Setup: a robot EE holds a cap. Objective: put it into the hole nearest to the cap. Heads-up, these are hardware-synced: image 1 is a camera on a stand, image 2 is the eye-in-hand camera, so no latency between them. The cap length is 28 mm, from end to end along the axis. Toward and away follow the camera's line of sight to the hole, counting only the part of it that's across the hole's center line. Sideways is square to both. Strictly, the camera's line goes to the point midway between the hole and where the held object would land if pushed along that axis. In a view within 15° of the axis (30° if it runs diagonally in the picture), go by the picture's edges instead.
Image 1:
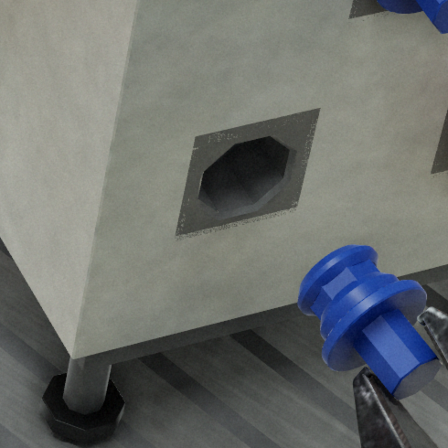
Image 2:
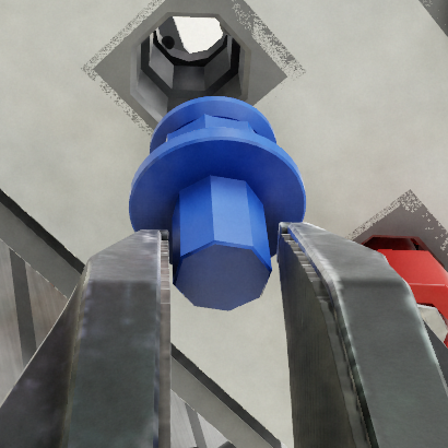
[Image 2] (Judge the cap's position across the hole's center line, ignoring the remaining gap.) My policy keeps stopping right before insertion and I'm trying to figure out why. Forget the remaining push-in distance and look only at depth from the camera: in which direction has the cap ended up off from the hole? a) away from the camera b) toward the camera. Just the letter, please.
a
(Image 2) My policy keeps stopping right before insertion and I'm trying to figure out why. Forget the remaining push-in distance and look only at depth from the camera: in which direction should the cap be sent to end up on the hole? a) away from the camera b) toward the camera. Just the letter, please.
b
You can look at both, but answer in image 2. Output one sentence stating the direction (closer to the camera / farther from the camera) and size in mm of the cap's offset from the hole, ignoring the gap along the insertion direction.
The cap is 1.7 mm farther from the camera.
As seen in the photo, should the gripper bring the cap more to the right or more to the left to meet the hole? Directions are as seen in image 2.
It should bring it more to the left.
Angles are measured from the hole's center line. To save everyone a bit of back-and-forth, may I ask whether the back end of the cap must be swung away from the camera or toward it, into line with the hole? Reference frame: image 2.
Toward
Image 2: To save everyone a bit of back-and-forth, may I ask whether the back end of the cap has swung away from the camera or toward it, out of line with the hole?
Away
